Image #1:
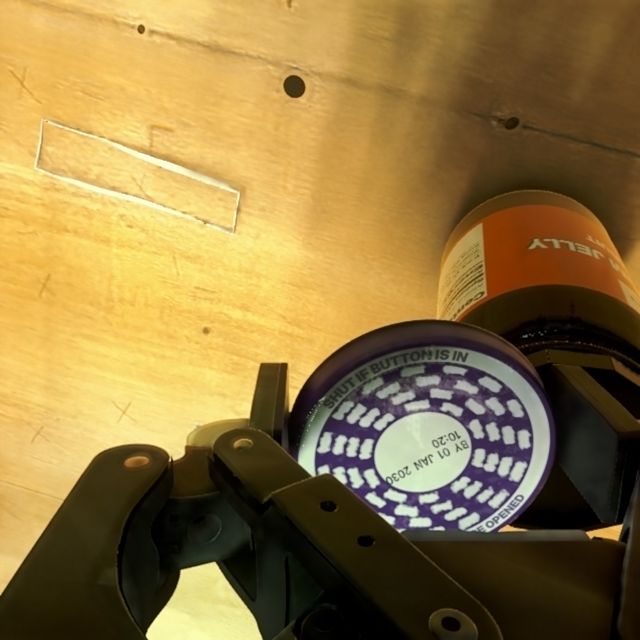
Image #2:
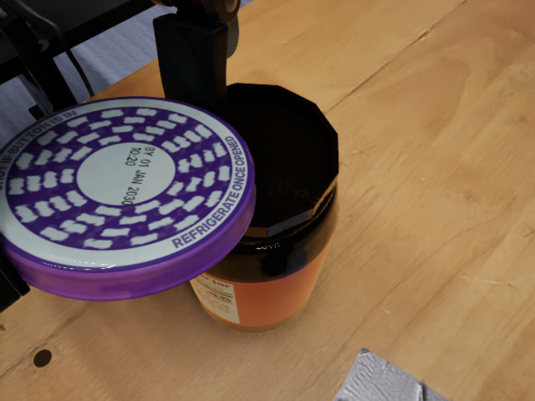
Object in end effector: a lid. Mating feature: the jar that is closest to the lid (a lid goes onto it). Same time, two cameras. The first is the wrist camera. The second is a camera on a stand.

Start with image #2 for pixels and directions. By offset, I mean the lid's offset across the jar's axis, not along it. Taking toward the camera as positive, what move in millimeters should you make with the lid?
-16 mm
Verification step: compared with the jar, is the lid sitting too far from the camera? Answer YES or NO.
NO
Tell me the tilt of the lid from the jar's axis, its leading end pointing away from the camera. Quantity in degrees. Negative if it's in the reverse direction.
-12
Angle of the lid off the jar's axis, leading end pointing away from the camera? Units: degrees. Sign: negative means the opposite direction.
-12
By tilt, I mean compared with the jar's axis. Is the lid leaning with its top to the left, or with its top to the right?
Top to the right
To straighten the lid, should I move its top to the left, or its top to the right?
Top to the left
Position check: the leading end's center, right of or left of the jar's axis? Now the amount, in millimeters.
left, 37 mm
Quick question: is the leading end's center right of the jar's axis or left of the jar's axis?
left
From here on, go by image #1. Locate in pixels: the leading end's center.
(417, 436)
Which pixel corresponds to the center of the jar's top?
(558, 455)
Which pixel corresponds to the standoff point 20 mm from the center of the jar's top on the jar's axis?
(568, 508)
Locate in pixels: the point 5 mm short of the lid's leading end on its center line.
(421, 448)
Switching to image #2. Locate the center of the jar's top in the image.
(249, 147)
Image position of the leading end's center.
(131, 190)
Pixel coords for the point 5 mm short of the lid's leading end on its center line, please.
(128, 177)
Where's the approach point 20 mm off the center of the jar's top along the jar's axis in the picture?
(247, 104)
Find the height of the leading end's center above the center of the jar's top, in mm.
14 mm
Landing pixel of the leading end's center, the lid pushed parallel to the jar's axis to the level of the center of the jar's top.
(144, 214)
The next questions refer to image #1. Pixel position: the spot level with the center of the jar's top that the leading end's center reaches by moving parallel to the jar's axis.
(421, 404)
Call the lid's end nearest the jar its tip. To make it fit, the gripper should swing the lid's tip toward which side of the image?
Right
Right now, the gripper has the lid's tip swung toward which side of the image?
Left
